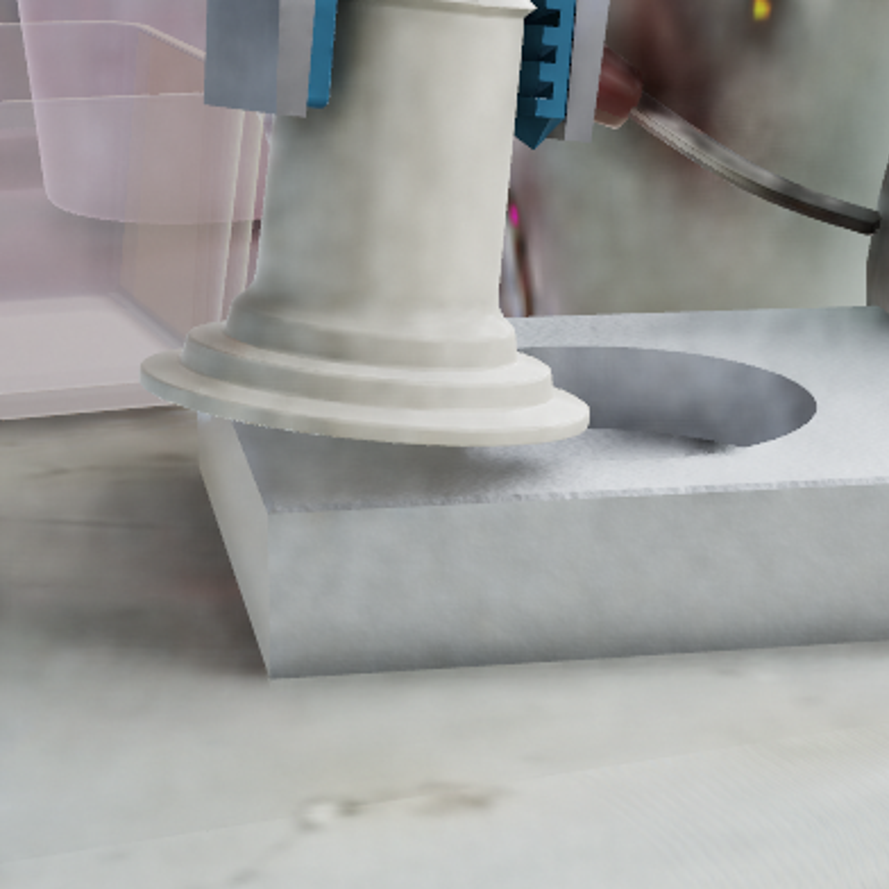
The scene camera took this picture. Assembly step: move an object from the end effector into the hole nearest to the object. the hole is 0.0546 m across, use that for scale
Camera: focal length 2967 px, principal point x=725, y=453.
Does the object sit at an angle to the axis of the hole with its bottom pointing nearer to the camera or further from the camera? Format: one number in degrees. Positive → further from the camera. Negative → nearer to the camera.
-6
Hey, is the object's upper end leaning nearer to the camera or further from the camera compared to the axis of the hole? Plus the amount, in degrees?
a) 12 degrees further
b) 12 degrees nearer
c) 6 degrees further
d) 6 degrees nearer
c
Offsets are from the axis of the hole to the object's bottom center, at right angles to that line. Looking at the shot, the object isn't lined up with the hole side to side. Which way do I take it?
Right
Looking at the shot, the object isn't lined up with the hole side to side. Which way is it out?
Left
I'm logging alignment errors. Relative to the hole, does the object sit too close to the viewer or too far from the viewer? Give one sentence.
It sits too close to the viewer.
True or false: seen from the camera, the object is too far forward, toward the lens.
True
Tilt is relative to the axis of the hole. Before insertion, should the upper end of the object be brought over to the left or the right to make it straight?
left
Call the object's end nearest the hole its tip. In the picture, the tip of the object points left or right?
left
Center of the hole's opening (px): x=593, y=399
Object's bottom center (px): x=365, y=401
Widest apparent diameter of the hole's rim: 447 px
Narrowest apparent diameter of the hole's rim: 115 px
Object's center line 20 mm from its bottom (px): x=383, y=227
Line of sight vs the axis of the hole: 75 degrees
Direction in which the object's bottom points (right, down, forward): [-0.12, 0.98, 0.16]
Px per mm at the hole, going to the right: 8.2
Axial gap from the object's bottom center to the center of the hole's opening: 5.8 mm
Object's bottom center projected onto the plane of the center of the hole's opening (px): x=365, y=451
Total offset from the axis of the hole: 36.0 mm
